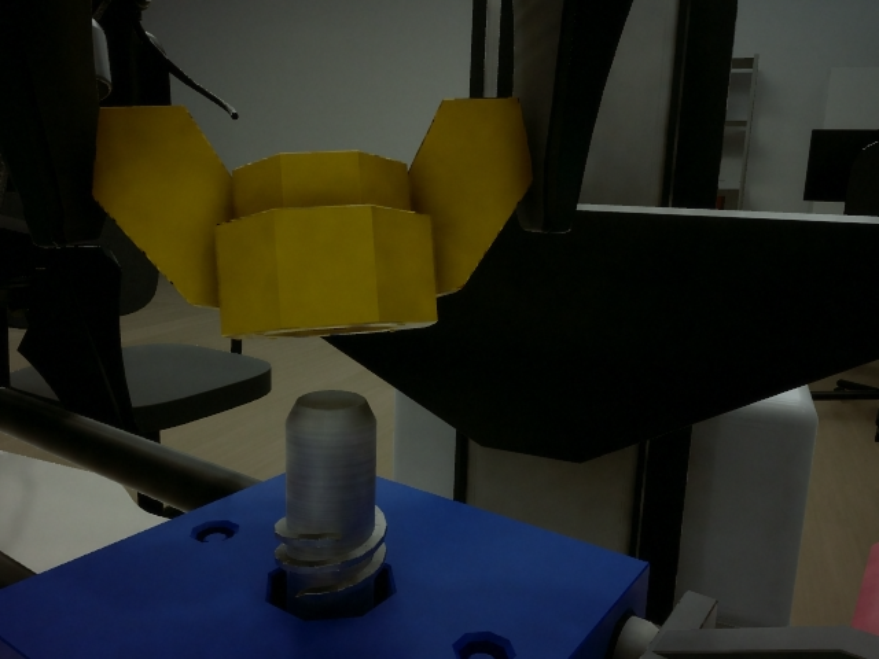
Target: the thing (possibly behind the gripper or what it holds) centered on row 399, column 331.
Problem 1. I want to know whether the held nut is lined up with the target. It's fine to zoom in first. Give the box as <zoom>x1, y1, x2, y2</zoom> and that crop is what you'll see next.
<zoom>140, 50, 580, 490</zoom>
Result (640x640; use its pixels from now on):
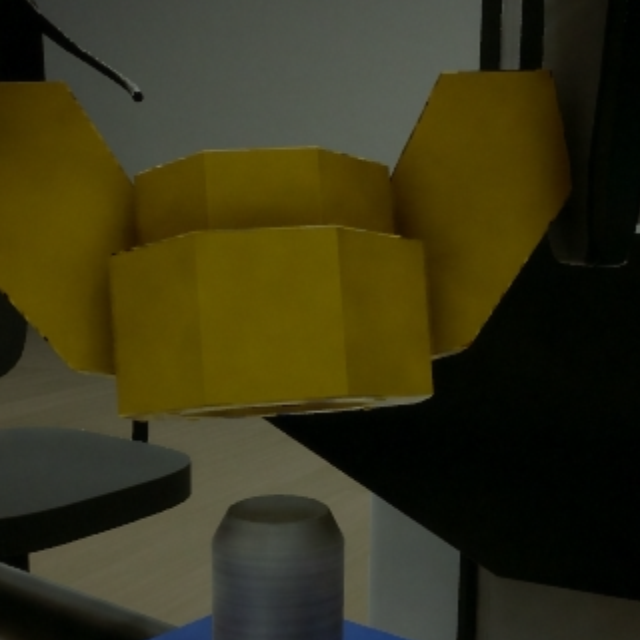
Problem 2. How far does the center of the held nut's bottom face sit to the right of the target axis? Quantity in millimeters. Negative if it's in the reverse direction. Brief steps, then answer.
Lower end at (280, 412), target at (279, 507)
Gap along the axis ≈ 12.4 mm
Pushed straight on, it lands at (279, 515)
Its miss has a component of 0.8 px right
Scale that way ≈ 8.49 px/mm
Offset = 0.8 / 8.49 = 0.1 mm
Answer: 0.1
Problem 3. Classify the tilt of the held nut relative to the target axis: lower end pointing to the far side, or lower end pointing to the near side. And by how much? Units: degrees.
14 degrees to the near side
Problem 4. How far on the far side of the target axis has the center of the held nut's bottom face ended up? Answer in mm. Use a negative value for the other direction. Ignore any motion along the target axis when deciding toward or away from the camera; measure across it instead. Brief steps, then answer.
Lower end at (280, 412), target at (279, 507)
Gap along the axis ≈ 12.4 mm
Pushed straight on, it lands at (279, 515)
Its miss has a component of 7.2 px to the near side
Scale that way ≈ 2.48 px/mm
Offset = 7.2 / 2.48 = 2.9 mm
Answer: -2.9
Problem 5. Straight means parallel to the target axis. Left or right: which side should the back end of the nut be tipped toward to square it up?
Right
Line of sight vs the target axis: 73 degrees
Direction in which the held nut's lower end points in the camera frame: [0.07, 1.00, -0.04]
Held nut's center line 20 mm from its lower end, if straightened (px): (280, 237)
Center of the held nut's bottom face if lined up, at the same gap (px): (279, 407)
